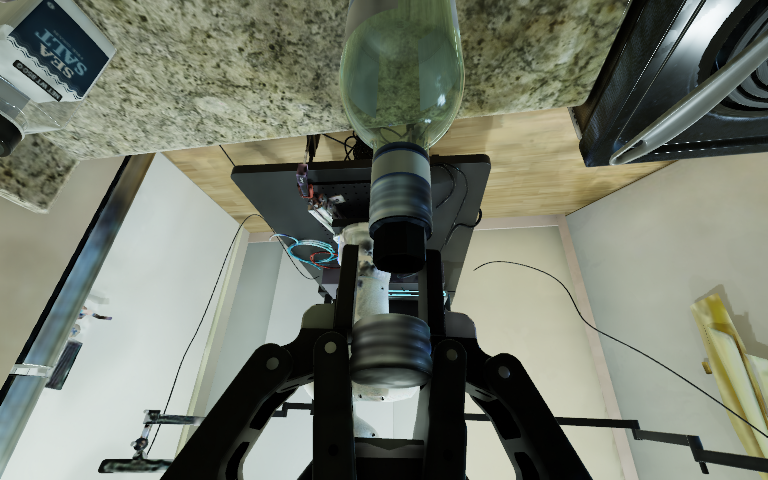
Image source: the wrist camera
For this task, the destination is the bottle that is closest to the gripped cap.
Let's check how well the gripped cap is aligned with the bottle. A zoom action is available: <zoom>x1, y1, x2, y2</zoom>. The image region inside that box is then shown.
<zoom>290, 200, 500, 410</zoom>
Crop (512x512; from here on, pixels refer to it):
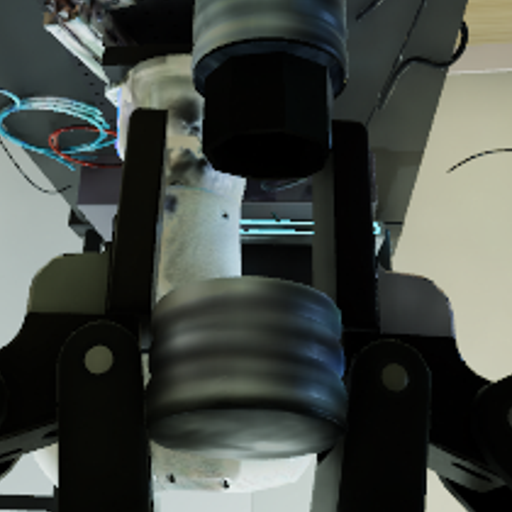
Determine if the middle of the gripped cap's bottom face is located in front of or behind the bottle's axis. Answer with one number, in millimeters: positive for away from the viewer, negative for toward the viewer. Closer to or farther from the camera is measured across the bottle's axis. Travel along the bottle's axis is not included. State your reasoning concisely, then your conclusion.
Leading end at [246, 314], bottle at [268, 156]
Gap along the axis ≈ 28.7 mm
Pushed straight on, it lands at [249, 147]
Its miss has a component of 9.3 px toward the viewer
Scale that way ≈ 2.3 px/mm
Offset = 9.3 / 2.3 = 4.0 mm
=> -4.0
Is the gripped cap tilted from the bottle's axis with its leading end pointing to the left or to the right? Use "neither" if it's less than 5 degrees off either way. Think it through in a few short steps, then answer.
Leading end at [246, 314]
10 mm back along its center line: [245, 379]
If it were straight, that would be at [244, 381]
The difference has a component of 0.9 px to the right
At about 6.66 px/mm, that's 0.9 / 6.66 = 0.1 mm
Its rear end leans asin(0.1 / 10) = 1° that way, so its leading end points to the left
=> neither
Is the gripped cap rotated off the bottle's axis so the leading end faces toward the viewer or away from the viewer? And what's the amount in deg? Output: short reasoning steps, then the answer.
If it were straight, the gripped cap would be seen about 78° from end-on
It's seen about 68° from end-on
Its rear end leans 78 - 68 = 10° toward the viewer, so its leading end points away from the viewer
=> 10 degrees away
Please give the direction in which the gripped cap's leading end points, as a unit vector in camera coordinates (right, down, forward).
[0.02, -0.80, 0.61]
